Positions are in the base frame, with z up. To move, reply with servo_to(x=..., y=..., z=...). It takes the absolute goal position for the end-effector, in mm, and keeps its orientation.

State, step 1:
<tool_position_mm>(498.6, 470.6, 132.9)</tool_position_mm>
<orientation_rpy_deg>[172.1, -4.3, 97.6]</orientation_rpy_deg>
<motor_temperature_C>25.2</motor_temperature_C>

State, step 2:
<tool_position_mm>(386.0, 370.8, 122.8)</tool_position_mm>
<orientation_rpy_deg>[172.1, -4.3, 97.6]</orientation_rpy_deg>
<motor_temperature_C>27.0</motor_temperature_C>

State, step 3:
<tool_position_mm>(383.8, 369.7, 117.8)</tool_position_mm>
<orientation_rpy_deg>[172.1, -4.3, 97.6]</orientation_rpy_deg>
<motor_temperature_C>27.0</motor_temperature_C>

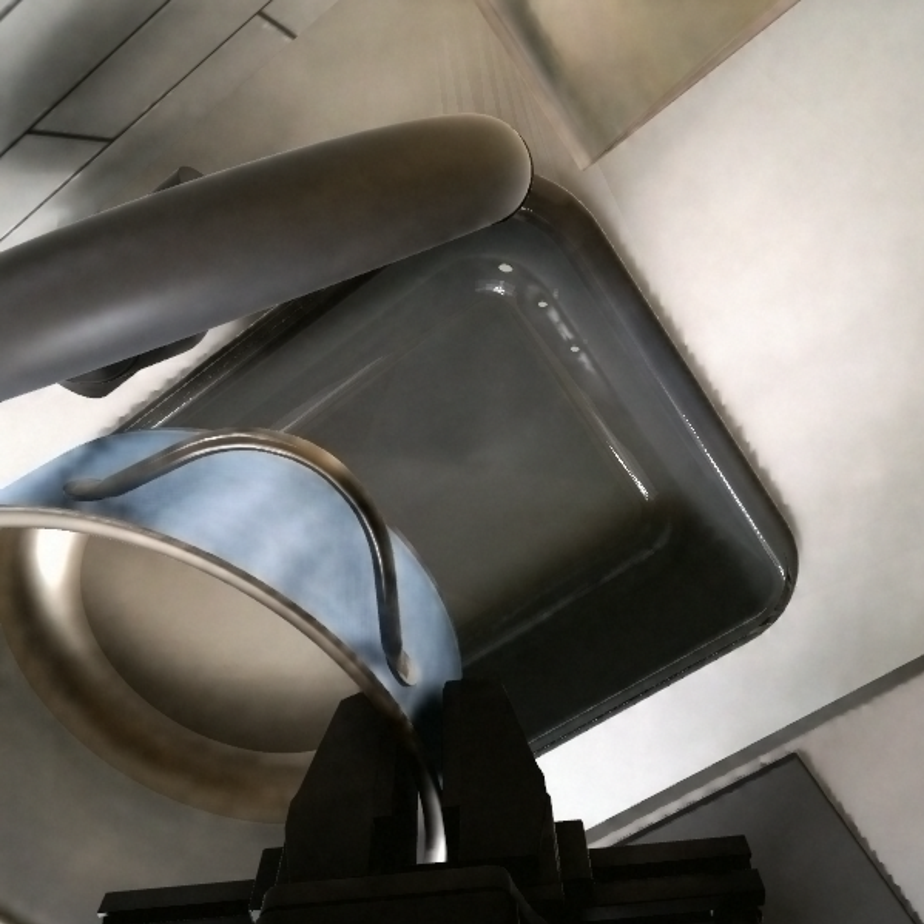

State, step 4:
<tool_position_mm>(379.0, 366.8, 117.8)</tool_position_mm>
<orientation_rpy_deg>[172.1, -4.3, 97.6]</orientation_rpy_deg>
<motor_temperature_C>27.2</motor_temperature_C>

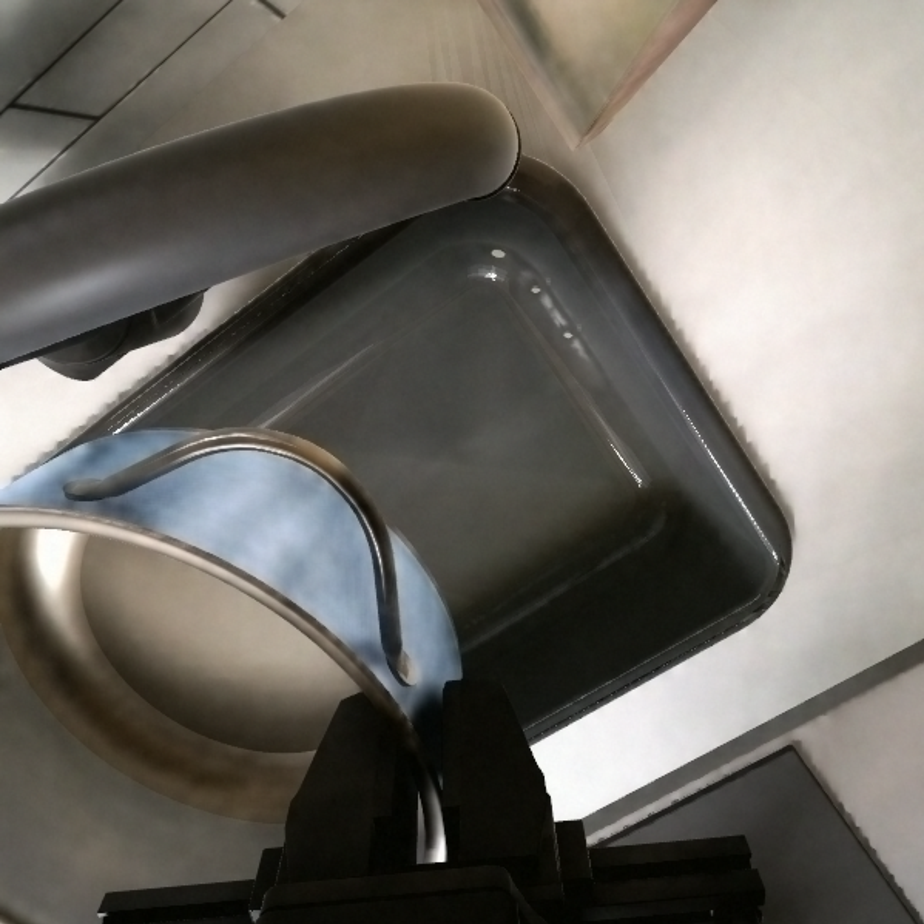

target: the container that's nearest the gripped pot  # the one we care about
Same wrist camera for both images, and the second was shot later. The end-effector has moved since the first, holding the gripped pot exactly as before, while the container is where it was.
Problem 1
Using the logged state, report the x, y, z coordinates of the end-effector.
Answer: (379.0, 366.8, 117.8)
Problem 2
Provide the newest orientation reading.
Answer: [172.1, -4.3, 97.6]
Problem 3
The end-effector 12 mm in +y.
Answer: servo_to(x=379.0, y=378.8, z=117.8)
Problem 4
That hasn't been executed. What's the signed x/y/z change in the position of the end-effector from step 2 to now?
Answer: (-7.0, -4.0, -5.0)
